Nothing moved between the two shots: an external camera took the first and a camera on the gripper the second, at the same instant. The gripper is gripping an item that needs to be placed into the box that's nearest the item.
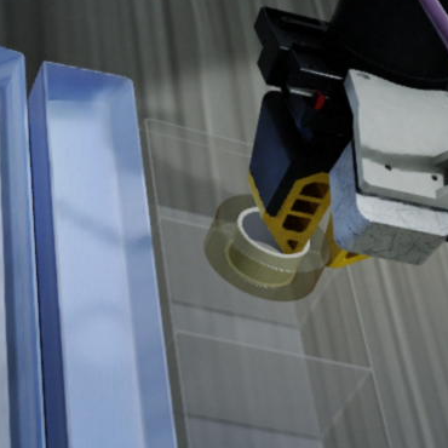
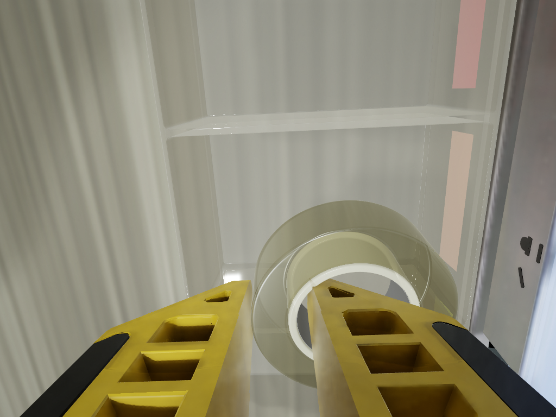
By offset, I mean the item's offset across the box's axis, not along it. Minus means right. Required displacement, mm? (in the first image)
-9 mm
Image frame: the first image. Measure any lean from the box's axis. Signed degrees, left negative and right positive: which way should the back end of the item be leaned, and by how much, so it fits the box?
+5°
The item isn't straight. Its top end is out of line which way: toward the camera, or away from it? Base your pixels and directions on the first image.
away
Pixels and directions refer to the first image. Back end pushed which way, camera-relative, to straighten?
Toward the camera.
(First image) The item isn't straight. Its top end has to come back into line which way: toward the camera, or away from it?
toward
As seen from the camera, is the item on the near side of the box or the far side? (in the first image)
far
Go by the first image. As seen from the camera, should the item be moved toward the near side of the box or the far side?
near
